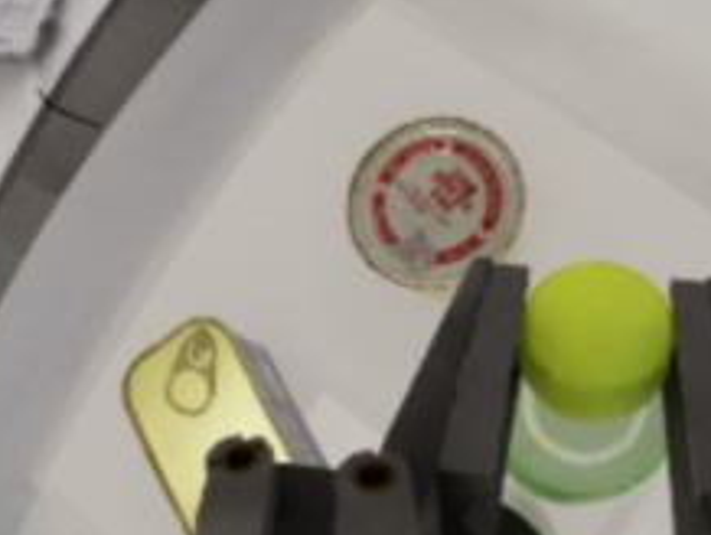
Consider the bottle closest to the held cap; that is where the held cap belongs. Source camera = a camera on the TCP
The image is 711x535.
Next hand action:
Tilt the held cap's rear end 2.1° to the left and 23.2° toward the bottom of the picture, pivoting on its bottom. Shift the held cap 1.1 mm to the left and 8.2 mm toward the bottom of the picture. Then push it straight on.
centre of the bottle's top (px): (586, 398)
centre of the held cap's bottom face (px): (594, 354)
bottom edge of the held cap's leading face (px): (596, 423)
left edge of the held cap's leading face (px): (519, 353)
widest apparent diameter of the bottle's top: 113 px
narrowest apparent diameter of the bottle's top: 111 px
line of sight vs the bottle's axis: 2.5°
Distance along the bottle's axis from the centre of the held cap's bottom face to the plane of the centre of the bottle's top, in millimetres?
Hard to tell from nearly end-on: probably 9 to 27 mm. A look from the side would settle it.
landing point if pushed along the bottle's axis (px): (591, 362)
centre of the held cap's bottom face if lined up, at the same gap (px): (588, 395)
